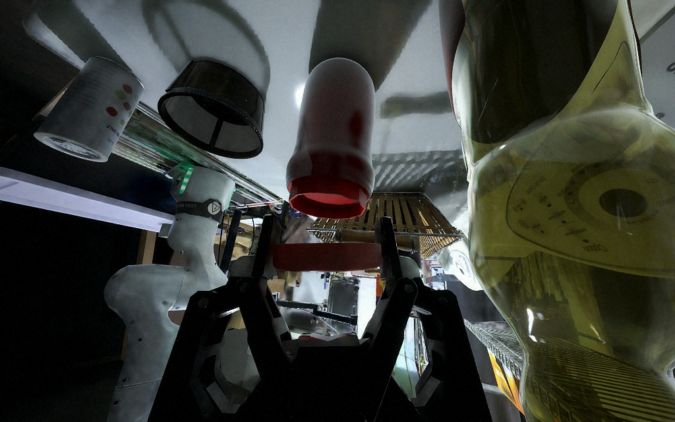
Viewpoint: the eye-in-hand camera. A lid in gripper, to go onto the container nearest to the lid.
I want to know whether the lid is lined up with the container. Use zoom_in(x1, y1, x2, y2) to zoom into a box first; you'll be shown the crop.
zoom_in(250, 100, 450, 300)
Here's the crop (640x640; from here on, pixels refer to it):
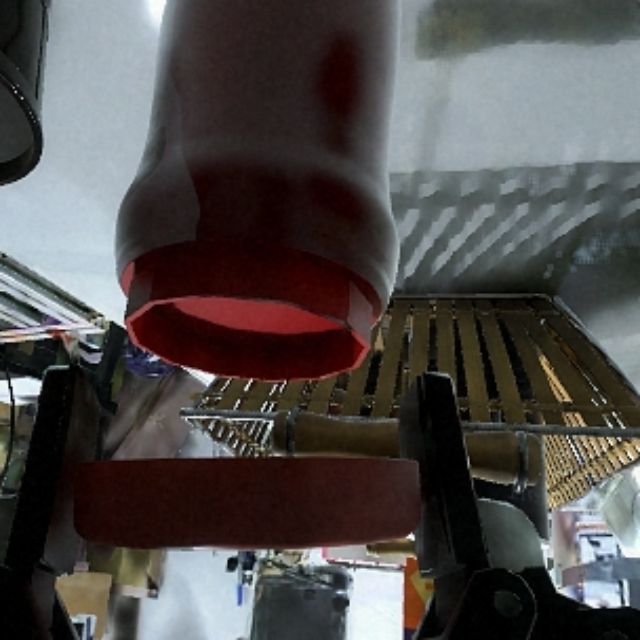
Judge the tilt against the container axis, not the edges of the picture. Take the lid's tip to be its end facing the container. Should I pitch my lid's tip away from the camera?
Yes.
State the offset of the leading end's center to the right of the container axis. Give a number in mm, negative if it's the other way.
3
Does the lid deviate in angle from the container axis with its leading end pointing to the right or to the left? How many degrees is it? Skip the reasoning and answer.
left, 6°
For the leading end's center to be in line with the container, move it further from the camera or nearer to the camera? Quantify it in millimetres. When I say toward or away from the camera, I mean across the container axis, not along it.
further, 18 mm
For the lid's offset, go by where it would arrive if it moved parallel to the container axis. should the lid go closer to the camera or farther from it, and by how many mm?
farther from the camera, 18 mm
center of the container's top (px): x=247, y=346
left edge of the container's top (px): x=125, y=333
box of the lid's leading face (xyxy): [76, 456, 417, 466]
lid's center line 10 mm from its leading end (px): x=249, y=515
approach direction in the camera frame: [0.09, -0.94, 0.33]
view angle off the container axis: 70°
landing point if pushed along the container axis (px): x=264, y=318
